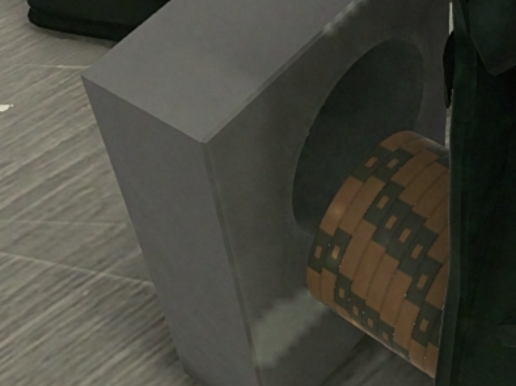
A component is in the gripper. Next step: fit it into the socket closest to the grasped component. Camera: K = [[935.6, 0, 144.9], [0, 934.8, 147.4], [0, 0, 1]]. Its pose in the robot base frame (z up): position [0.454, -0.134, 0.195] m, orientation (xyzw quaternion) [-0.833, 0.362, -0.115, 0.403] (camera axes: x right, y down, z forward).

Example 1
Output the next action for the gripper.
Move the component 12.9 mm up in the image and 9.2 mm towards the camera. Then slide it straight in.
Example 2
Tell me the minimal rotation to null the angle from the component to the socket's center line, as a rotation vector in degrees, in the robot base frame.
[-2, 0, 1]
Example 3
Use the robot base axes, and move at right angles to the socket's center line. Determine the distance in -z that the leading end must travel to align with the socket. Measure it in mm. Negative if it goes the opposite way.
-15.5
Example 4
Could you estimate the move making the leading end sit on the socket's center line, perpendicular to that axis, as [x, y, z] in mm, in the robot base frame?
[3.4, 0.0, 15.5]
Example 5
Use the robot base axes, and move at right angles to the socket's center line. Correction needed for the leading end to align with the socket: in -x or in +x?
+x
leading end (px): (367, 217)
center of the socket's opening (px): (361, 140)
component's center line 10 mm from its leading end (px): (409, 241)
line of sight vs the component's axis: 69°
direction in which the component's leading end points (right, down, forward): [-0.69, -0.45, 0.57]
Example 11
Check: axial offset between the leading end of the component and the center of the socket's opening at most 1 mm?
no
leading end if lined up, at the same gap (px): (382, 150)
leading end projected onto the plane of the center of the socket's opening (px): (347, 206)
